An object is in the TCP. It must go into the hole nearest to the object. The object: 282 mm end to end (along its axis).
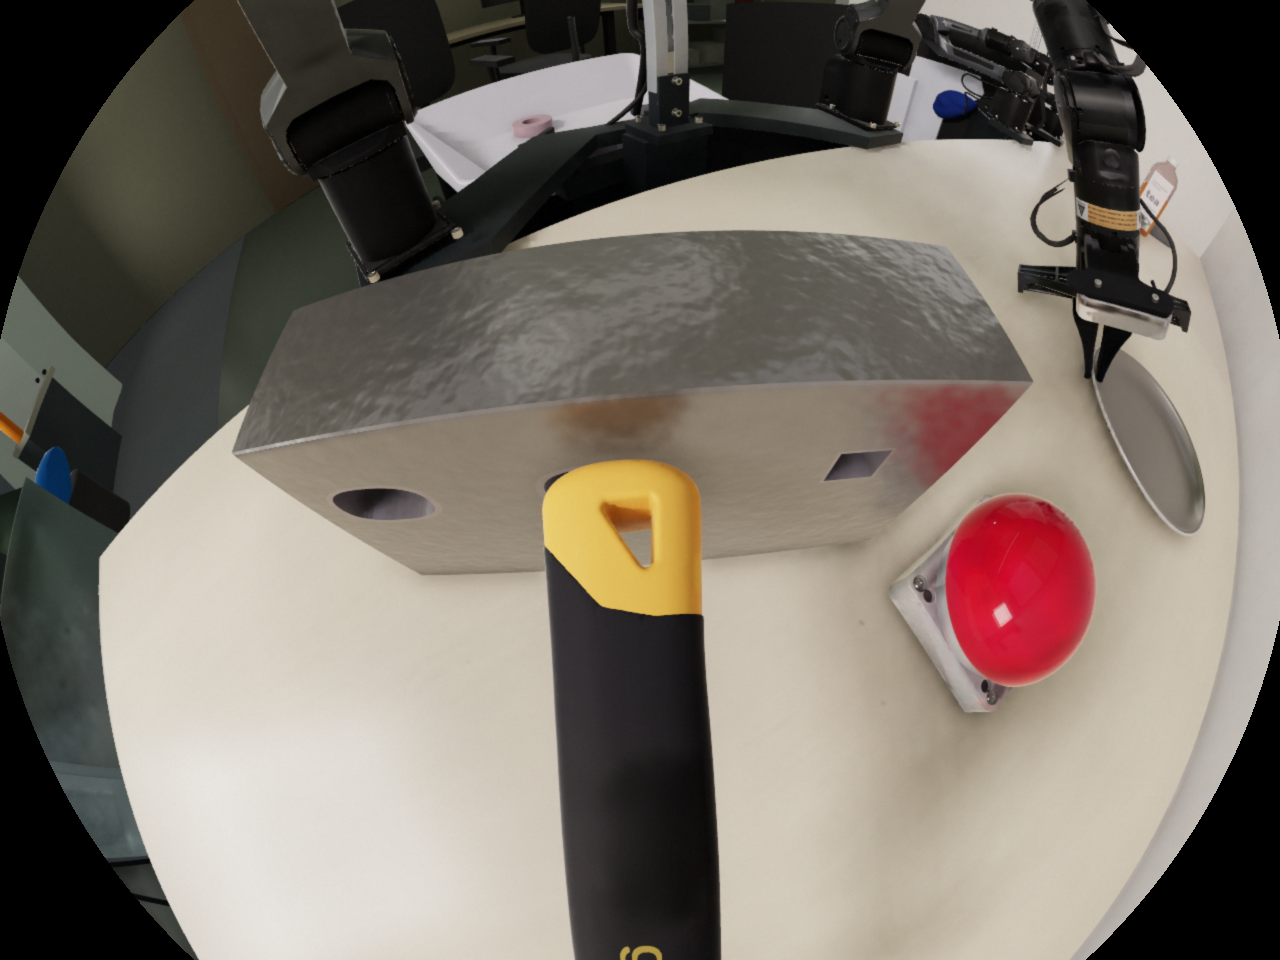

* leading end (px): (619, 474)
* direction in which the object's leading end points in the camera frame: [-0.07, -0.90, 0.43]
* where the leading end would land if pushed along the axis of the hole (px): (618, 449)
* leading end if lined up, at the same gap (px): (610, 509)
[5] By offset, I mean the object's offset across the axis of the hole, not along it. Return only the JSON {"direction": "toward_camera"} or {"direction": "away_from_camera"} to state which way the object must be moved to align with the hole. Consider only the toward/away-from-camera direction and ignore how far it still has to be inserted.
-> {"direction": "away_from_camera"}
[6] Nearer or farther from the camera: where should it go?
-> farther
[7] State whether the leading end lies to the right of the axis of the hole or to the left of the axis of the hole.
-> right
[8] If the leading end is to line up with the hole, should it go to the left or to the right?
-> left
